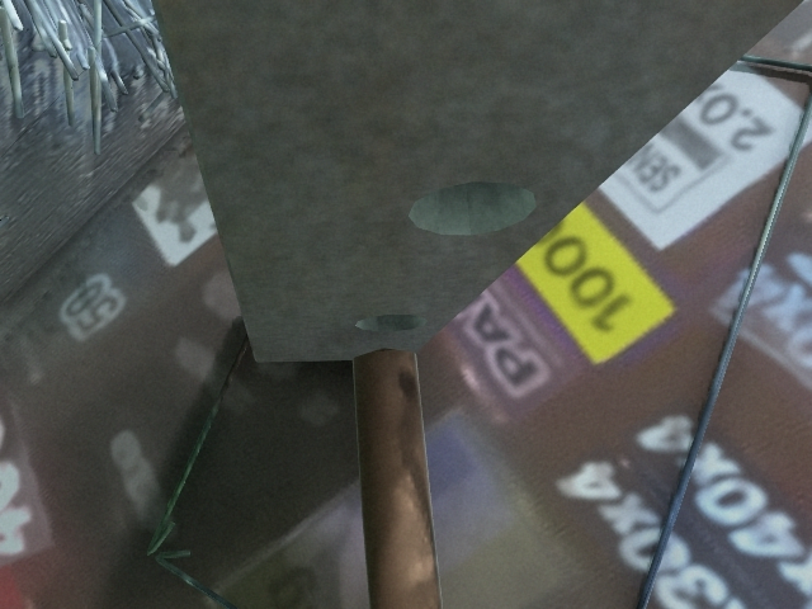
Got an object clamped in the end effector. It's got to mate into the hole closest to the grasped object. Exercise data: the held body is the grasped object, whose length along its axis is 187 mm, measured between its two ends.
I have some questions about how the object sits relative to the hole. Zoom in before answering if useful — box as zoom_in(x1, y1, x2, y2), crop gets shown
zoom_in(190, 229, 570, 609)
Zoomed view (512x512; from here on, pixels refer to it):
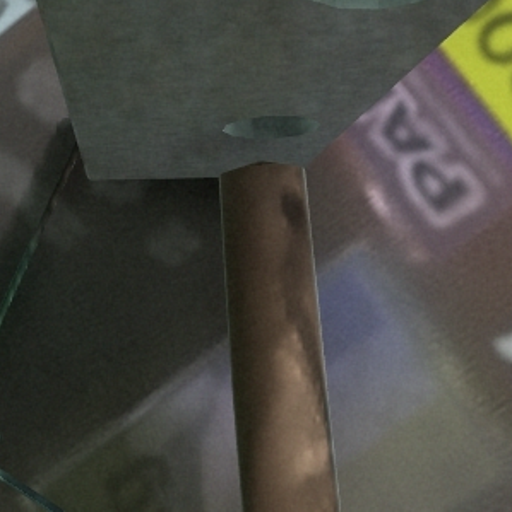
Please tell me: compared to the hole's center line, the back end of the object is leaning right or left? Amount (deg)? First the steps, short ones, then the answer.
Leading end at (263, 160)
30 mm back along its center line: (274, 351)
If it were straight, that would be at (272, 351)
The difference has a component of 1.7 px right
At about 6.52 px/mm, that's 1.7 / 6.52 = 0.3 mm
Its back end leans asin(0.3 / 30) = 1° that way, so its leading end points left
=> right, 1 degree
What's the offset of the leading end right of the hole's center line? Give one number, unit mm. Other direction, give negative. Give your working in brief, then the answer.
Leading end at (263, 160), hole at (271, 127)
Gap along the axis ≈ 4.9 mm
Pushed straight in, it lands at (261, 131)
Its miss has a component of 10.3 px left
Scale that way ≈ 6.09 px/mm
Offset = 10.3 / 6.09 = 1.7 mm
=> -1.7
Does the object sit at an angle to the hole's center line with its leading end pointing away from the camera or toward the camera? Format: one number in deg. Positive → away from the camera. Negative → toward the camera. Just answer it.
0
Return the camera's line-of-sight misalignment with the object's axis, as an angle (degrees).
79 degrees
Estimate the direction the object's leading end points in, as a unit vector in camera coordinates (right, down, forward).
[-0.07, -0.96, 0.27]
